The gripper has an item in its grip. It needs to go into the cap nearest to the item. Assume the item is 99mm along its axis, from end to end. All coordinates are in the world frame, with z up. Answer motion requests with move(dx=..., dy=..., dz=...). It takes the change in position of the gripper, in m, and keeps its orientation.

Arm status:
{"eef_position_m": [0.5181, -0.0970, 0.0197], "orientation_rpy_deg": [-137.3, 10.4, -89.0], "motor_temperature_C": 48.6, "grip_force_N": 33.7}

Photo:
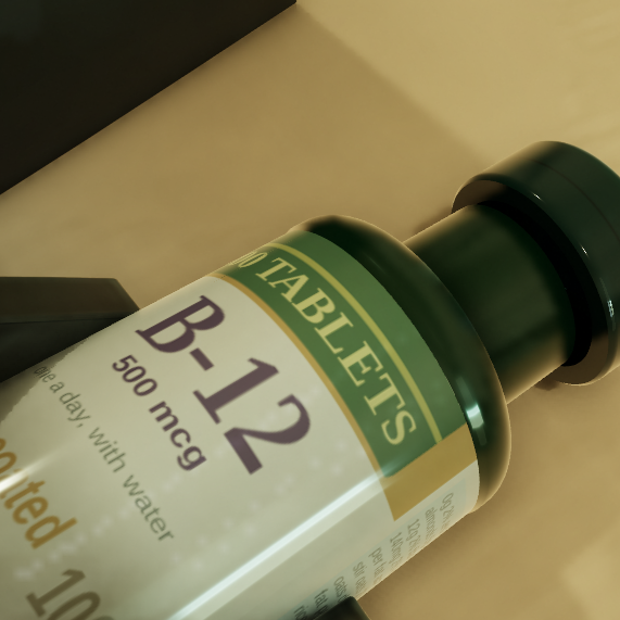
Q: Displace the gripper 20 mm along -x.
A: move(dx=-0.0200, dy=0.0000, dz=0.0000)
